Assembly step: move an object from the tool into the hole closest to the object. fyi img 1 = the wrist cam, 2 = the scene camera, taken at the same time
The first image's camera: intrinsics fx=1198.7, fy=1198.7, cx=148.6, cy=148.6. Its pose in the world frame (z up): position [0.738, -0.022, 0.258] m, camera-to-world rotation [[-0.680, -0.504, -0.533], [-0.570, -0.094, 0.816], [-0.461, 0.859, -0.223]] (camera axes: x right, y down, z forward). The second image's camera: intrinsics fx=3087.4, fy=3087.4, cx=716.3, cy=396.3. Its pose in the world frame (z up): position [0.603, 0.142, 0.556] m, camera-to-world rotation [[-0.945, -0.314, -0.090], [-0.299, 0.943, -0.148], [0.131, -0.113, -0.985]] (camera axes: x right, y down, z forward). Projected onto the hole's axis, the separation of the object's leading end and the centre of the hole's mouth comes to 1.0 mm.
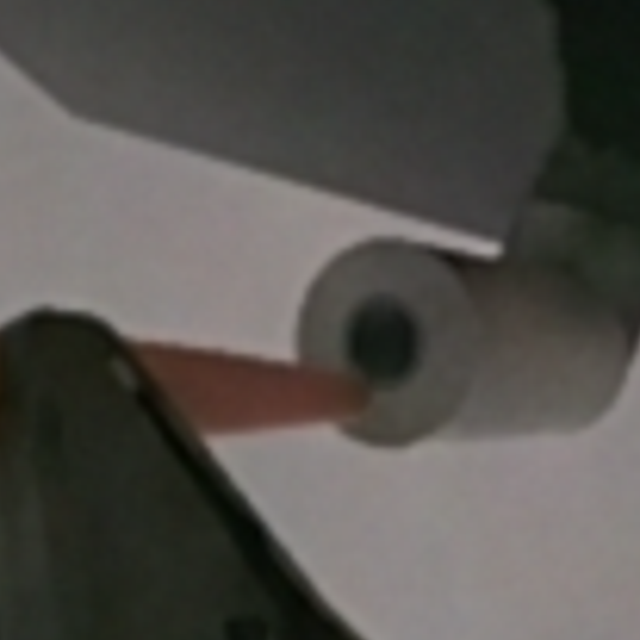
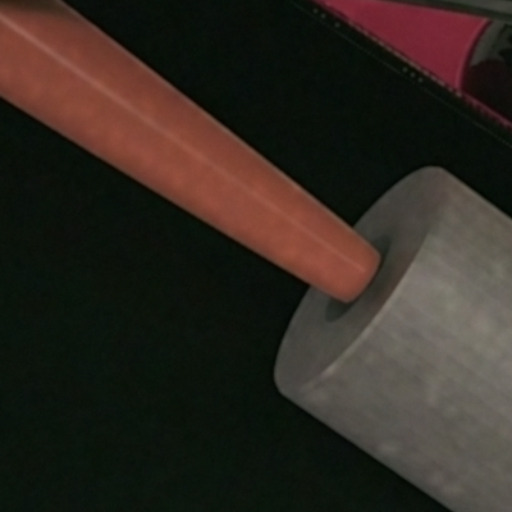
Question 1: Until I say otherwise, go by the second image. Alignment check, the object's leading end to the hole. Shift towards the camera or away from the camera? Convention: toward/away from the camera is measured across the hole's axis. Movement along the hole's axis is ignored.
away

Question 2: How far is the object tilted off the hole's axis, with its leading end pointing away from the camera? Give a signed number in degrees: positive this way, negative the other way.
-0.6

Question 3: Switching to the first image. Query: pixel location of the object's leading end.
x=356, y=397

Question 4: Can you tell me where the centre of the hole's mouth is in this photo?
x=381, y=341

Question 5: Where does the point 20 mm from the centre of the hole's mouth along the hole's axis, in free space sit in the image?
x=304, y=336

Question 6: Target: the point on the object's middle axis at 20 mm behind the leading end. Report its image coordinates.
x=275, y=395

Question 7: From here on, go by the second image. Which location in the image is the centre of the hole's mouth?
x=358, y=277

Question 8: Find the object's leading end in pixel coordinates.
x=369, y=282

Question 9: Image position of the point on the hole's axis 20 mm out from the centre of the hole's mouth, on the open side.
x=205, y=169

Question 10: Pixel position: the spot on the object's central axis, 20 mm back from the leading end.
x=211, y=172

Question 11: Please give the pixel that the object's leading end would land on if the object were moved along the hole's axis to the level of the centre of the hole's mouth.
x=376, y=288

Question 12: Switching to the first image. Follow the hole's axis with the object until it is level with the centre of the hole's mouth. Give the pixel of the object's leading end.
x=360, y=397
